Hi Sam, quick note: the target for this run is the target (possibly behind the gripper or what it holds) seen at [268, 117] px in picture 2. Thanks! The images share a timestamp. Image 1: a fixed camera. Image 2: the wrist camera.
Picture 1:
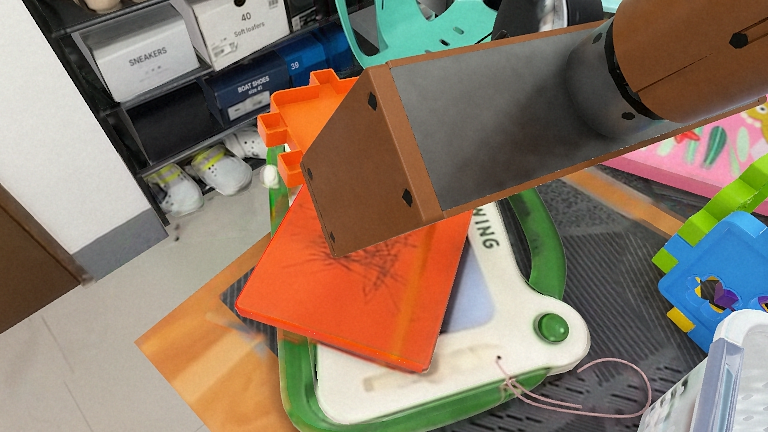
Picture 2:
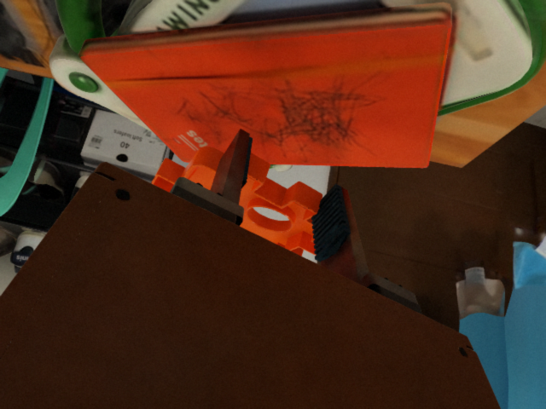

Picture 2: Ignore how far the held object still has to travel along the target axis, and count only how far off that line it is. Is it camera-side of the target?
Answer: No.
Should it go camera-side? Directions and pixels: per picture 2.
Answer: Yes.
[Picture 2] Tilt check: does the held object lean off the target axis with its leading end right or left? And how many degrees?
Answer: right, 8°
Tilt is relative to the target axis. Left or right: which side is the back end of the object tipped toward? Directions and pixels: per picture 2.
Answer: Left
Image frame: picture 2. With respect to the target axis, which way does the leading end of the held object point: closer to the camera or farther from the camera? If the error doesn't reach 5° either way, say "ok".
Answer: farther
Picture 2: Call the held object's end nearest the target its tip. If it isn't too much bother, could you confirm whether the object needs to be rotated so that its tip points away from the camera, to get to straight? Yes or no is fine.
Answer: No
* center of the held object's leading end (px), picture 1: (353, 141)
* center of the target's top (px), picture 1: (380, 212)
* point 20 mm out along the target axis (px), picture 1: (380, 195)
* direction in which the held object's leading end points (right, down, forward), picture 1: [-0.18, 0.60, 0.78]
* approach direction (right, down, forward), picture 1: [-0.01, 0.59, 0.81]
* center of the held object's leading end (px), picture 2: (246, 205)
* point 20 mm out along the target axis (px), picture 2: (263, 142)
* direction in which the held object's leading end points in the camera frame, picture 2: [0.28, -0.84, 0.47]
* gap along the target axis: 55.1 mm
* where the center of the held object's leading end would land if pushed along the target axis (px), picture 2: (260, 138)
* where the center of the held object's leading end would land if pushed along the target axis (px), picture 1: (355, 190)
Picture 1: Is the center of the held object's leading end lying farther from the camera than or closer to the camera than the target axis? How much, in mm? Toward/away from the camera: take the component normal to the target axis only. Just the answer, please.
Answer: farther, 21.9 mm
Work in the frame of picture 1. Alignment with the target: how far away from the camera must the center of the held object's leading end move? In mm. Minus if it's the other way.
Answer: -21.9
